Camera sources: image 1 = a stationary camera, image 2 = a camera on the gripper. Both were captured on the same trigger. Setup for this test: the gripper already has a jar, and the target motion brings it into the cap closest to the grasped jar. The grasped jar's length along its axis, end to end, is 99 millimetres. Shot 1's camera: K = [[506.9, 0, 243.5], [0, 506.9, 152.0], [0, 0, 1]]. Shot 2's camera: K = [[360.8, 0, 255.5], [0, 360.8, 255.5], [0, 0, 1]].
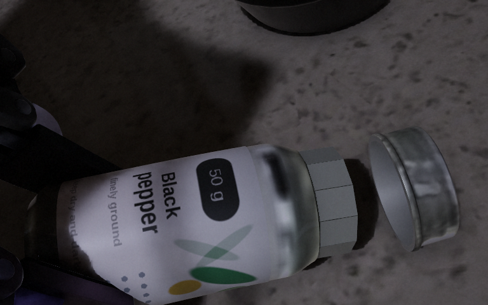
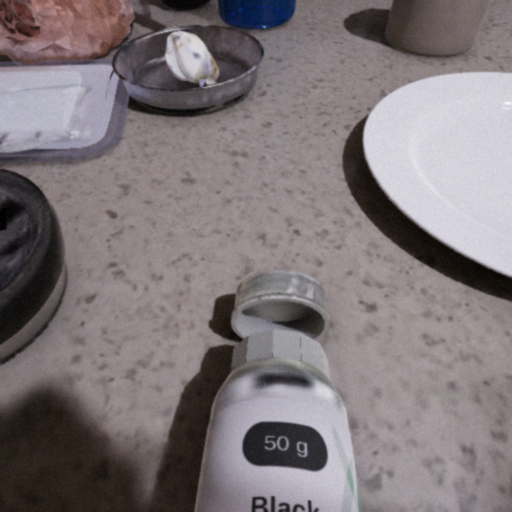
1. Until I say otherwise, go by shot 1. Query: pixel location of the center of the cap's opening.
(390, 192)

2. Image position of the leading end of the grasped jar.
(336, 198)

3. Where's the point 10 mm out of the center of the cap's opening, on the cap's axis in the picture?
(363, 200)

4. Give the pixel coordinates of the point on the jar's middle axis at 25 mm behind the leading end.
(266, 210)

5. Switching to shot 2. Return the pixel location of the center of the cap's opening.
(279, 325)

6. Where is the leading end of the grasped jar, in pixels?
(278, 361)

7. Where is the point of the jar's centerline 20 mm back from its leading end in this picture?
(278, 410)

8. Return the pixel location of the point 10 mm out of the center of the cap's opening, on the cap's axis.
(279, 346)

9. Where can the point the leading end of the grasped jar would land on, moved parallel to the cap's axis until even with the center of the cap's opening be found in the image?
(278, 318)

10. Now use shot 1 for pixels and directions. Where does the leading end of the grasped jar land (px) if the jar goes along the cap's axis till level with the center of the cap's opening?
(390, 183)

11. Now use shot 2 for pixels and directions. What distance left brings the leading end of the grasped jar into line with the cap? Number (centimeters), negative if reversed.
0.0

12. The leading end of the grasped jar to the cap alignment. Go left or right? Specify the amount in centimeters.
0.0 cm

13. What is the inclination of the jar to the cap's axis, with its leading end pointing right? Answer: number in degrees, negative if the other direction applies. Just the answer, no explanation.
0

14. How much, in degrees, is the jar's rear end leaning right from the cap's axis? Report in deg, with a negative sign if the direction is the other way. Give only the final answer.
0

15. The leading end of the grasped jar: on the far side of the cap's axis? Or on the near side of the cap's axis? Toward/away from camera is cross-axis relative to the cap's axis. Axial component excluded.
Near side

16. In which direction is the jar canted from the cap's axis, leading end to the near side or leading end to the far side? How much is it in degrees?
12 degrees to the far side

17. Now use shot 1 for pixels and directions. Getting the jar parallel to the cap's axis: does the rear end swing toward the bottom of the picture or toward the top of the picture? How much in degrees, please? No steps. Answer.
6 degrees down

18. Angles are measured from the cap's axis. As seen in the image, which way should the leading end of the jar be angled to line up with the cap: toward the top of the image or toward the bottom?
top

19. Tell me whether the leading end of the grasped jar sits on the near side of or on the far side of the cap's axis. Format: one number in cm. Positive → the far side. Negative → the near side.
-0.4

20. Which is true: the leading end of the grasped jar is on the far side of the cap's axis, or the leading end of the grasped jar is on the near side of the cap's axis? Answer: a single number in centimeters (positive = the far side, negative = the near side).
-0.4

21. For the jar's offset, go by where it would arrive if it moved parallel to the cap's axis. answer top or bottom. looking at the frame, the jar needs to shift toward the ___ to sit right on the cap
bottom
